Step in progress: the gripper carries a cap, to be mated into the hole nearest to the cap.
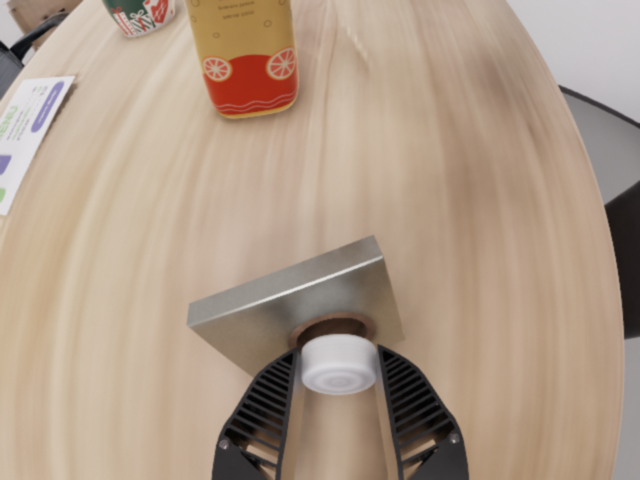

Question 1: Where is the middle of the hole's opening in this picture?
[332, 338]

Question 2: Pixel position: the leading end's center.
[338, 353]

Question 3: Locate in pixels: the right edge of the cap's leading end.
[375, 350]

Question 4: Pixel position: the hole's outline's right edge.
[367, 330]

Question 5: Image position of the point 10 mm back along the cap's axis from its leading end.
[338, 374]

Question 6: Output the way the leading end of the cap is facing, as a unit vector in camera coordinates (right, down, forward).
[0.02, -0.64, 0.77]

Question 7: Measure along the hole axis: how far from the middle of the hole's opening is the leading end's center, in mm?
9 mm

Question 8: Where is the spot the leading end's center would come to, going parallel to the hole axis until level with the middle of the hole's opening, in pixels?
[334, 335]

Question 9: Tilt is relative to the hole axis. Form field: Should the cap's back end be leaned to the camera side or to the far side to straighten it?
The back end should be leaned 2° to the far side.

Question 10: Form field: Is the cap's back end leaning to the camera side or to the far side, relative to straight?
The back end leans 2° to the camera side.

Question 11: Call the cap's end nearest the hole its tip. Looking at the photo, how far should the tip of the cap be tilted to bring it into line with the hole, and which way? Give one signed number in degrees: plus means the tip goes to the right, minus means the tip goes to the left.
-11°

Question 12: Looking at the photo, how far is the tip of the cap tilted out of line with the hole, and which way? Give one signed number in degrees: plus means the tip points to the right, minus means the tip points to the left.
11°
